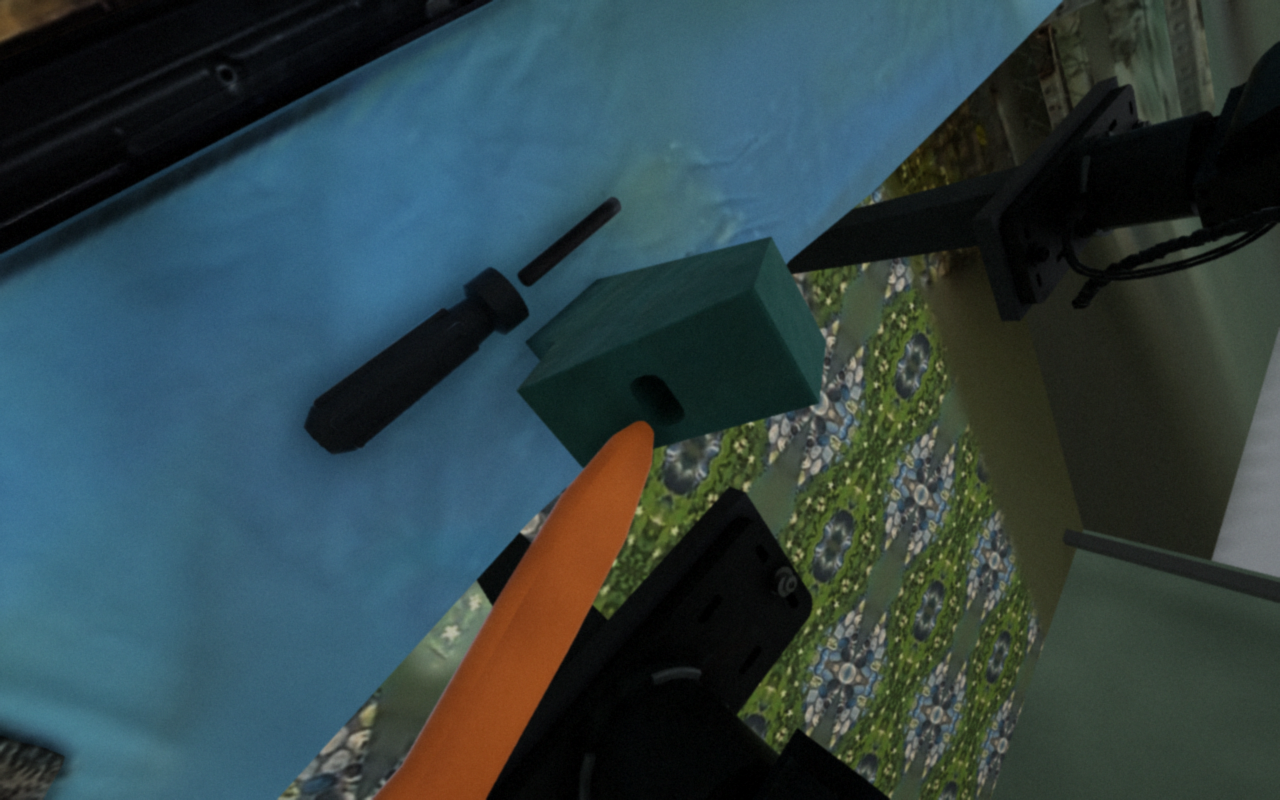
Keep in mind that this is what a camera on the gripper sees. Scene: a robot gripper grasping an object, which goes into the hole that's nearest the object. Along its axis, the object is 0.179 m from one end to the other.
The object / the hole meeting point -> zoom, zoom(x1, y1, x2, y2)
zoom(430, 300, 810, 680)
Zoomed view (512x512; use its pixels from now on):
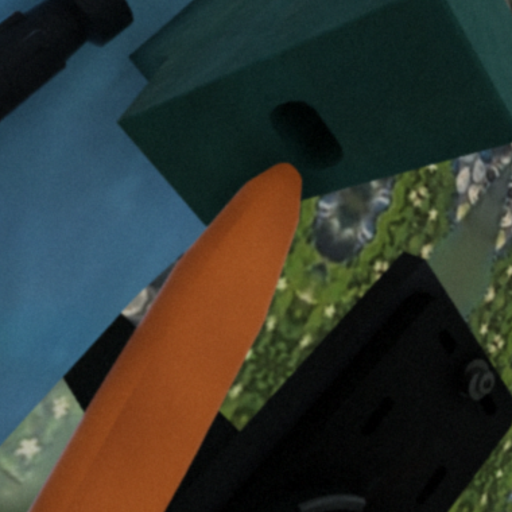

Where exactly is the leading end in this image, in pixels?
(287, 173)

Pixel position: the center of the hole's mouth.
(306, 136)

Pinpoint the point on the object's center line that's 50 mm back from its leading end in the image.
(150, 416)

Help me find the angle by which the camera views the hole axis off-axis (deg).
43°

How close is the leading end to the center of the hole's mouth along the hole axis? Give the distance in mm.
6.3 mm

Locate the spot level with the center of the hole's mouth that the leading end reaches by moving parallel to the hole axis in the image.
(297, 152)

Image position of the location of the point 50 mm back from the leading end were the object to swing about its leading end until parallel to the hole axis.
(172, 415)

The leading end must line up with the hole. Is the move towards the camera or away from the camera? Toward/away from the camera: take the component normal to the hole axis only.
towards

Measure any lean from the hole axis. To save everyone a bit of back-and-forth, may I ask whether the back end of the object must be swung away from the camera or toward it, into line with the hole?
Toward

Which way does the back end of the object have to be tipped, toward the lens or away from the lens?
Toward the lens

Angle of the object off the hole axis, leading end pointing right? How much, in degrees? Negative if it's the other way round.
3
